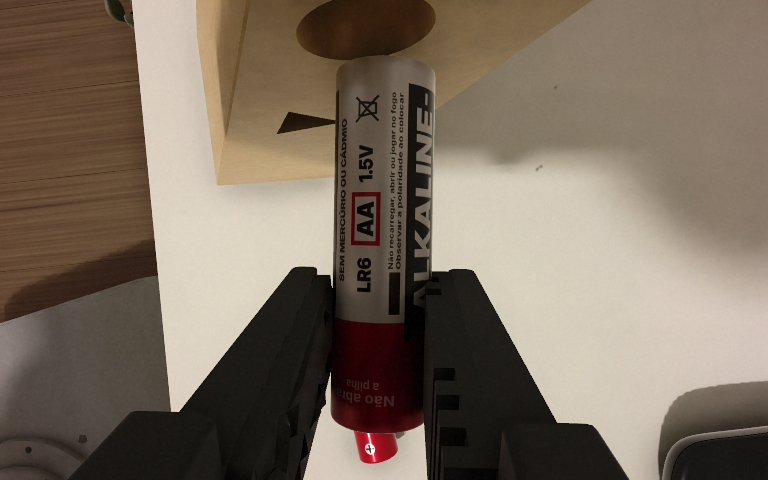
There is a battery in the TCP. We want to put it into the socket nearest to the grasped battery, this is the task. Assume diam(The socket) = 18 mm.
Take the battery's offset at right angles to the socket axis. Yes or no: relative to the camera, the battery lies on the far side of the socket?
Yes

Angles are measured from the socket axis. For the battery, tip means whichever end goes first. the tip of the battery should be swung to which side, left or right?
left

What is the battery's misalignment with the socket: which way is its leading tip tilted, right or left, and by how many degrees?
Right, 9 degrees

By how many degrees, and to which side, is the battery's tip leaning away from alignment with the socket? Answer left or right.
9 degrees, right

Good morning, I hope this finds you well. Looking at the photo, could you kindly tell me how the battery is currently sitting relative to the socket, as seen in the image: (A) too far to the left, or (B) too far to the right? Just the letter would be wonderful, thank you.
B
